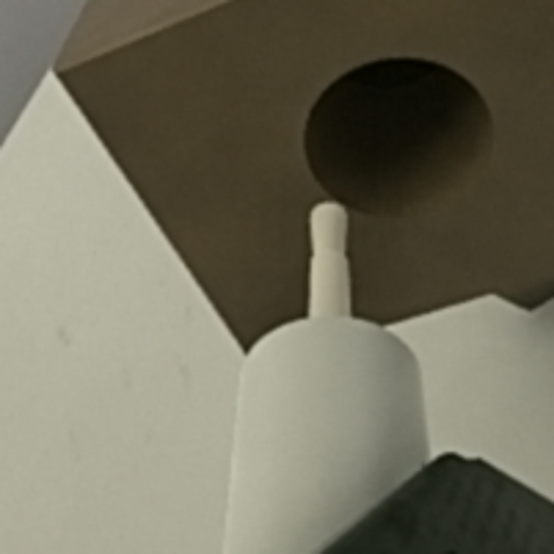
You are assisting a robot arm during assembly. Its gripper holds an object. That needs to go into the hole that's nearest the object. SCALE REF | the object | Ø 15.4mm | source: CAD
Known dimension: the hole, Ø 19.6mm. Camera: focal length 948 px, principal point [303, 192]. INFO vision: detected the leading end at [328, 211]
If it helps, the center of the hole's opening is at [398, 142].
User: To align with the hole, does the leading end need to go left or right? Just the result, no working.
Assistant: right

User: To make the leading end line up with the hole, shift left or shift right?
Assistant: right

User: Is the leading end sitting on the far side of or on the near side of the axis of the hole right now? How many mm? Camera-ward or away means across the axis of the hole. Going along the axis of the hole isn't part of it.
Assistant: far side, 7 mm

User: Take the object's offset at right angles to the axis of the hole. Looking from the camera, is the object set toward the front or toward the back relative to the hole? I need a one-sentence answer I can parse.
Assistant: It is set toward the back.

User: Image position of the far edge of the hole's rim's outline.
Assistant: [399, 218]

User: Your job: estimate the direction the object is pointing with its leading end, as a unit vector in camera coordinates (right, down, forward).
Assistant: [0.01, -0.57, 0.82]

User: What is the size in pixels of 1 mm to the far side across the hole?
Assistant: 8.2

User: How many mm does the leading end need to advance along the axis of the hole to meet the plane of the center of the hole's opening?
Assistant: 2 mm

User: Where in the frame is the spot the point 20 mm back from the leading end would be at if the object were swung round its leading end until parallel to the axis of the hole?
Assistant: [326, 345]

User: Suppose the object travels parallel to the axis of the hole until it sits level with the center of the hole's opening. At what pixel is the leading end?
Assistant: [329, 199]
